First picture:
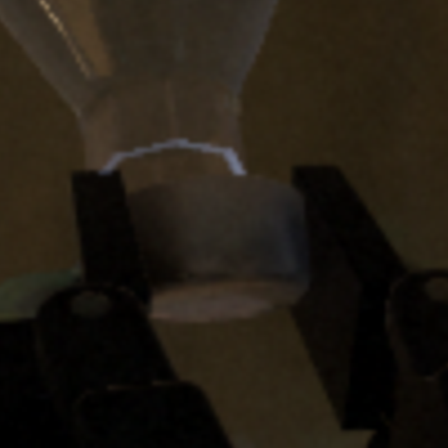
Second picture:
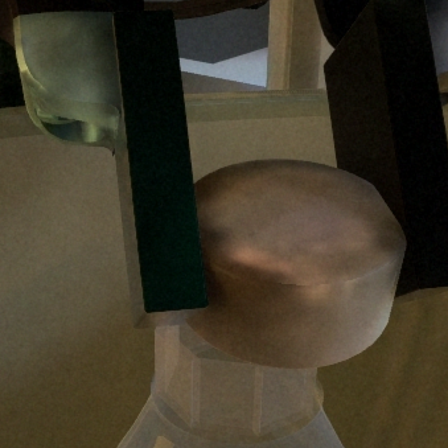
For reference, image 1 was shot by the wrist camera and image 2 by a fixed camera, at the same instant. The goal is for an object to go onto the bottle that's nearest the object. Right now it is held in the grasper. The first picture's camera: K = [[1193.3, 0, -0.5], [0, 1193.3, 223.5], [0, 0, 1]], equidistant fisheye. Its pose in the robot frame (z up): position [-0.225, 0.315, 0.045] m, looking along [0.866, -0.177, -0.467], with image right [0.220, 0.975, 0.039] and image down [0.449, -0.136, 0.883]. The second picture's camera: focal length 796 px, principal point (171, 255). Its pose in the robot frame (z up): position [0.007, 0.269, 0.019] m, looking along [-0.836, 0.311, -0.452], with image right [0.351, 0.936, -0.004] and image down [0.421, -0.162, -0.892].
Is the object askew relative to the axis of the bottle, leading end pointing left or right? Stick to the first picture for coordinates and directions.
Right

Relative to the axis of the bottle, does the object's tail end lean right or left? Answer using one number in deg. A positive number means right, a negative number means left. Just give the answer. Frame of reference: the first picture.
-3.0

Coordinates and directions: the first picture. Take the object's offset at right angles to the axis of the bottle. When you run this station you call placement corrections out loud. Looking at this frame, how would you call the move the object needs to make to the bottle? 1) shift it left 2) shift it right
1

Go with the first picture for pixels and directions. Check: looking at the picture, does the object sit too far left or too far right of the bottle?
Too far right

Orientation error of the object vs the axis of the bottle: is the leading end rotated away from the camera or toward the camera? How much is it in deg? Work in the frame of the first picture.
Toward, 9.8°

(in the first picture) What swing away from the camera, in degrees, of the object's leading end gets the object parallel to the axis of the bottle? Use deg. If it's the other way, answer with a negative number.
+9.8

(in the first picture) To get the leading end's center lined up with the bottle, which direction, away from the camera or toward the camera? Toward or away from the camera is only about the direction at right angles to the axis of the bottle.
Toward

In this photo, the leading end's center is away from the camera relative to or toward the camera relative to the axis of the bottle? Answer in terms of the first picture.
Away

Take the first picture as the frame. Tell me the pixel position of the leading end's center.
(207, 205)

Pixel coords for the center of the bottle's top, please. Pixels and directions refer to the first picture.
(168, 182)

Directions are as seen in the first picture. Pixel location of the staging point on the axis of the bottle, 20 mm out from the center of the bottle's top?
(183, 310)

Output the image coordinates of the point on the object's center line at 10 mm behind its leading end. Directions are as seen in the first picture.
(212, 273)

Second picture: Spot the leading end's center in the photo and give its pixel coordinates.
(280, 298)

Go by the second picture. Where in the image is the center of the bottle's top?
(239, 322)

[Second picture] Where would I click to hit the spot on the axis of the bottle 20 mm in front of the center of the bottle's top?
(244, 185)

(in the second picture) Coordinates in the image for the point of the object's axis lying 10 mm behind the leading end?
(287, 237)

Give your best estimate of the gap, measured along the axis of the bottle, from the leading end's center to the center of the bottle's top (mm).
3.6 mm

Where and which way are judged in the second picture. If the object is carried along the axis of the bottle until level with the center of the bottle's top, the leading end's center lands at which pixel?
(278, 321)

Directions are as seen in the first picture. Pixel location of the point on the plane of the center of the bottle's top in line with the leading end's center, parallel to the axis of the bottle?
(204, 183)
